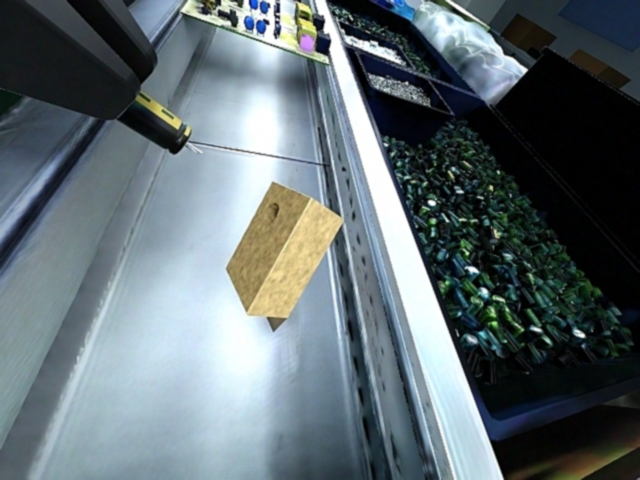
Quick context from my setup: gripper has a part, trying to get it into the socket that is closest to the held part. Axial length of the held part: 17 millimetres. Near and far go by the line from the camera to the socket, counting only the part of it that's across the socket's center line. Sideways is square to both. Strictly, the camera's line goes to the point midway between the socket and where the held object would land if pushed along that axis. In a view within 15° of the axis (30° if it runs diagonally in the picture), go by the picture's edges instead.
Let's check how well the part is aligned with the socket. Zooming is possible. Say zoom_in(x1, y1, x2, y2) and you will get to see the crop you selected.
zoom_in(120, 70, 370, 320)
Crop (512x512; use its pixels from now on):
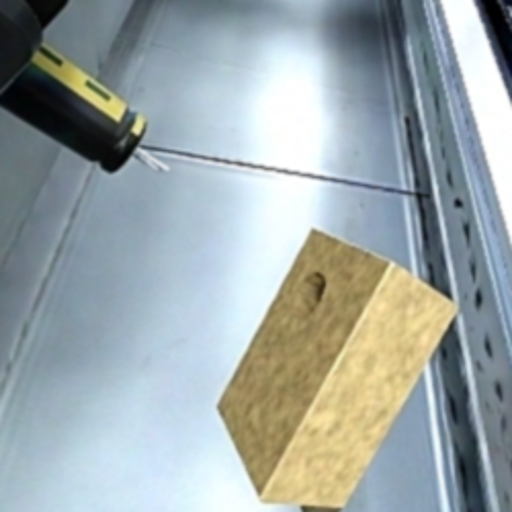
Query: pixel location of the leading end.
x=163, y=170
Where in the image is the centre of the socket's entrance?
x=308, y=295
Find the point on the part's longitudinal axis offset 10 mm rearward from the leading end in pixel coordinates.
x=75, y=111
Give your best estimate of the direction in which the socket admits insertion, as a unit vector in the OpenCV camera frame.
[0.65, 0.32, 0.69]
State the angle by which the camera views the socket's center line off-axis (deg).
62°
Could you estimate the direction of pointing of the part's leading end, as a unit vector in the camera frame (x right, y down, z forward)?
[0.57, 0.36, 0.74]
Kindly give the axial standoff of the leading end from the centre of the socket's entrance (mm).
29.9 mm
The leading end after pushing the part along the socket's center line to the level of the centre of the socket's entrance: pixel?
x=337, y=270
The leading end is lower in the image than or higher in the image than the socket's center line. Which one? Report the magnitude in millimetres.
higher, 6.7 mm
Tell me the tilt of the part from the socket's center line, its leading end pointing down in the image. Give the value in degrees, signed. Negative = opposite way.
5
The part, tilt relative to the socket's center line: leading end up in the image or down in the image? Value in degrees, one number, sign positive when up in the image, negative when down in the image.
-5
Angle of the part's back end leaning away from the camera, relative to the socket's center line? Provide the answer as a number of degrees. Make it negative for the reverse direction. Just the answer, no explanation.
-4
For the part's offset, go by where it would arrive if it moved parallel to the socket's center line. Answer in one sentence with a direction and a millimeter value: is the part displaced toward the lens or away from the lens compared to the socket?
It is displaced 5.5 mm toward the lens.
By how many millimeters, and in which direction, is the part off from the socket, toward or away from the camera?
5.5 mm toward the camera
